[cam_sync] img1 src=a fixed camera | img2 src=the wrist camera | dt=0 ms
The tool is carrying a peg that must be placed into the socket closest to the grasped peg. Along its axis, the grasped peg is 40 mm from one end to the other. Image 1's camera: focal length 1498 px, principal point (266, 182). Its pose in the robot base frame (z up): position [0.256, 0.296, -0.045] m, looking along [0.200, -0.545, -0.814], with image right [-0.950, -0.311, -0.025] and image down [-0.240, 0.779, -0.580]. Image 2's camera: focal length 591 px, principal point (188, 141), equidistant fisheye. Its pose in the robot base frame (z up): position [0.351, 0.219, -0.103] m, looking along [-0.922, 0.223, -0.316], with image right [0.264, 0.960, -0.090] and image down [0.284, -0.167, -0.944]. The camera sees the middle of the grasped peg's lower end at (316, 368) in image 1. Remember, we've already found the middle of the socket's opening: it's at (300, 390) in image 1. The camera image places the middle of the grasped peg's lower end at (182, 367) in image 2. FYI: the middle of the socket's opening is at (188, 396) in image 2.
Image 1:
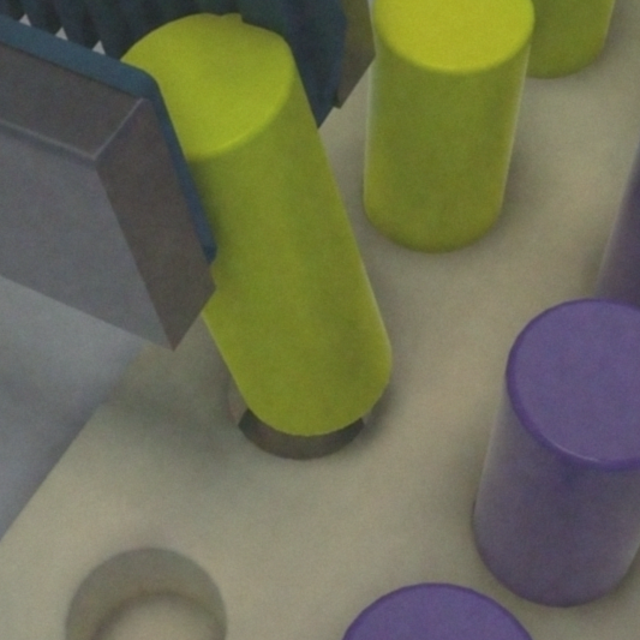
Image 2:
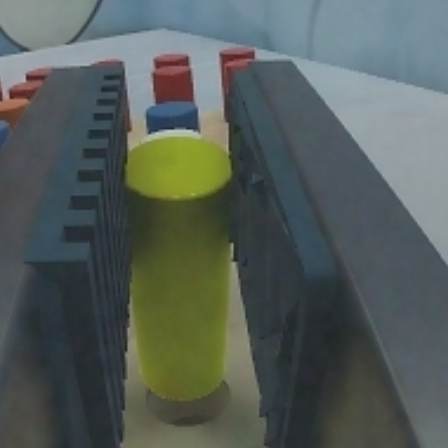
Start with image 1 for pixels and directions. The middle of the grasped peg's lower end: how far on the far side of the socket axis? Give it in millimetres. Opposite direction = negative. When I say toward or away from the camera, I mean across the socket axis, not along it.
-1
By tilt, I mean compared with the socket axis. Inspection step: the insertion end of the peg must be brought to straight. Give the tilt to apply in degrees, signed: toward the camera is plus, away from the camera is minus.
-3°
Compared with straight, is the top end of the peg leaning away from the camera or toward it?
Away
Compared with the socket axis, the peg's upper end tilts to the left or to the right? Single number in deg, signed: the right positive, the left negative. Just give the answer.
-13
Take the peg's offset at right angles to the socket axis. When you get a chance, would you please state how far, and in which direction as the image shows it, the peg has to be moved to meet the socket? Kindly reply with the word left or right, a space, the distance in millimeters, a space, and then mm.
left 1 mm
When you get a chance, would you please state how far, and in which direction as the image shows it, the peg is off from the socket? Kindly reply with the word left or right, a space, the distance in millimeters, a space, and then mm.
right 1 mm
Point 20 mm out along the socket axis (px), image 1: (299, 279)
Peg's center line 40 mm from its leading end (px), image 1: (196, 83)
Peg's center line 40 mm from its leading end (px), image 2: (176, 165)
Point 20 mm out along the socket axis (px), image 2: (176, 300)
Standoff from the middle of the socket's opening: 5 mm
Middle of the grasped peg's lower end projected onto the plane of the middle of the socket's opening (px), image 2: (185, 390)
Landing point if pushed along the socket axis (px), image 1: (316, 395)
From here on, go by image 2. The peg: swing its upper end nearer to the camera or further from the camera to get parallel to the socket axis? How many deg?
Further, 12 degrees
